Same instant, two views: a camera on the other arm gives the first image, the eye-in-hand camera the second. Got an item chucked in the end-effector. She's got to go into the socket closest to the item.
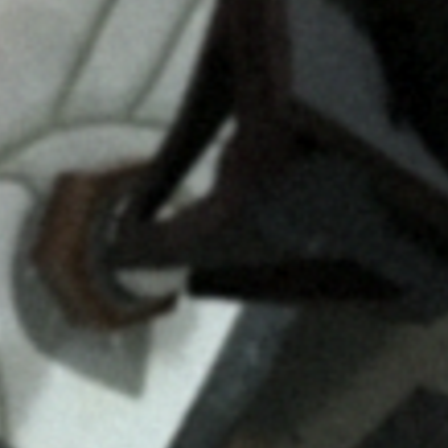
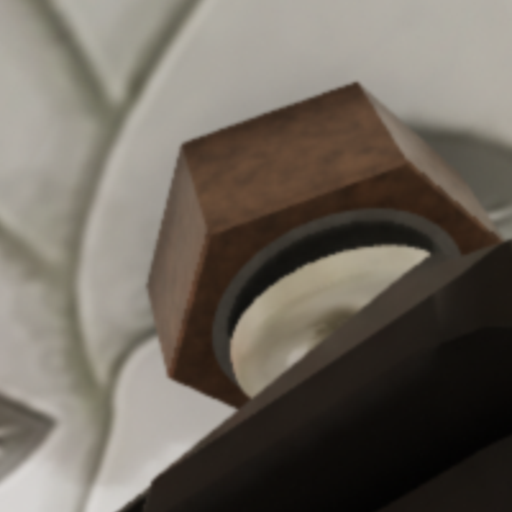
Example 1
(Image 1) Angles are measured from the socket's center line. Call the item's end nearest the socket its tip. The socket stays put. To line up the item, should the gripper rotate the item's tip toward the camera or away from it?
Rotate the tip 7° toward the camera.

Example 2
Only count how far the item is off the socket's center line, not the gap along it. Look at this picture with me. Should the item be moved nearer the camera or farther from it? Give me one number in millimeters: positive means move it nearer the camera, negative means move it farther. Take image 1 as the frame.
+2.1 mm

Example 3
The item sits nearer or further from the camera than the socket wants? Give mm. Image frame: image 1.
Further, 2.1 mm.

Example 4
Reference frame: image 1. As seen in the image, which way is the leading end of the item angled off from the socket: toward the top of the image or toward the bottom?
top

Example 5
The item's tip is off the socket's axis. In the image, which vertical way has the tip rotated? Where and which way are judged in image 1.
Up

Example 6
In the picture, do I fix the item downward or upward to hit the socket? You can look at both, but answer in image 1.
Fix it downward in the picture.
